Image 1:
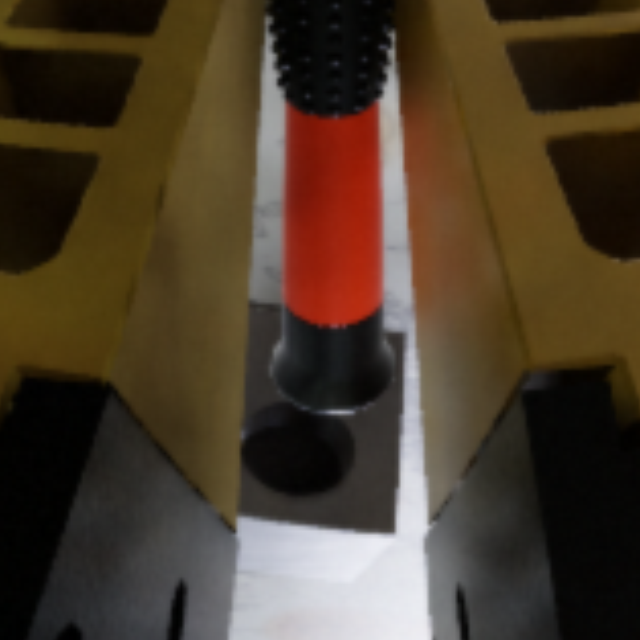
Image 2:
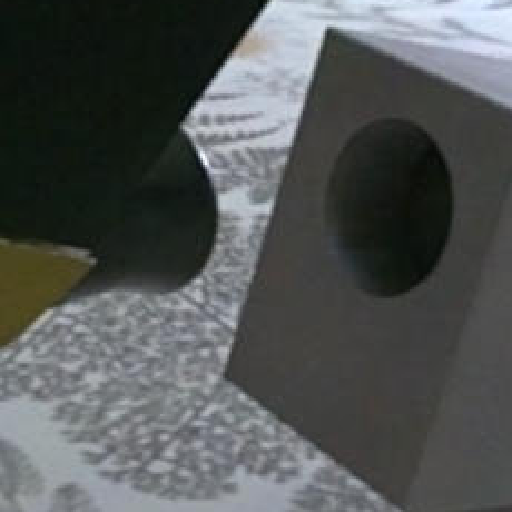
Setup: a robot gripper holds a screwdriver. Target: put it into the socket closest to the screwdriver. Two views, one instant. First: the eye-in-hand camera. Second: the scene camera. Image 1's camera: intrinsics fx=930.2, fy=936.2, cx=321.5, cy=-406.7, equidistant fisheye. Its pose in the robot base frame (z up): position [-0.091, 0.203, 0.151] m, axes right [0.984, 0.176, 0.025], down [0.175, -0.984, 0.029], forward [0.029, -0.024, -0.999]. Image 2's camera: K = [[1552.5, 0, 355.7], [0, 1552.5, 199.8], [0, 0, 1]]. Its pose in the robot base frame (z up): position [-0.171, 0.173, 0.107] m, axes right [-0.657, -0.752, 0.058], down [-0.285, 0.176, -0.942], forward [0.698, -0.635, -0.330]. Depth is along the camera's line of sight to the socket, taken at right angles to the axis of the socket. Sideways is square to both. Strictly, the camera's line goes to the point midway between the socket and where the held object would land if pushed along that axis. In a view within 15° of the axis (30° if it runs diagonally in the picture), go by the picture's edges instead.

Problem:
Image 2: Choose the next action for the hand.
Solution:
Swing the screwdriver's tail end 14 degrees toward the top of the picture and 8 degrees away from the viewer, pivoting on its leading end. Move the screwdriver 0.7 mm toward the top of the picture. Then guide it straight in.

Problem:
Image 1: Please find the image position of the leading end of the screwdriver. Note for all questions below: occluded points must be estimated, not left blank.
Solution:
(333, 373)

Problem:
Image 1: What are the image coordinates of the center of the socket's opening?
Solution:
(297, 447)

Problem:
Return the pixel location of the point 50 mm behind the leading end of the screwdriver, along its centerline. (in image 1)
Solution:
(332, 76)

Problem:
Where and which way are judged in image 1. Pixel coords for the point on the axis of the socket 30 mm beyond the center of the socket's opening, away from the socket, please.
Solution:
(336, 367)

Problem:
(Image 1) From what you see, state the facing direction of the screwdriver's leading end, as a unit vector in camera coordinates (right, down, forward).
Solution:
[0.01, 1.00, 0.07]

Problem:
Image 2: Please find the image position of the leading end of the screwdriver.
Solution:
(158, 198)

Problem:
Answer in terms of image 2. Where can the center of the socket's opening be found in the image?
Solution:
(385, 207)

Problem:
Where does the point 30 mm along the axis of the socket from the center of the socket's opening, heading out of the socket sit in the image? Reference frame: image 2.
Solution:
(127, 186)

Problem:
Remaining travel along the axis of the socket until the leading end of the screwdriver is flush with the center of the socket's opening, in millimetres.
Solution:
26.4 mm

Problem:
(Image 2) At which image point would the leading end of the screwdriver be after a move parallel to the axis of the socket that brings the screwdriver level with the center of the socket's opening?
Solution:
(381, 214)

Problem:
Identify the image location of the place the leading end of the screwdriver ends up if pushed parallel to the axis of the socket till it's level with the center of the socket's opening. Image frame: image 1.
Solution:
(300, 442)
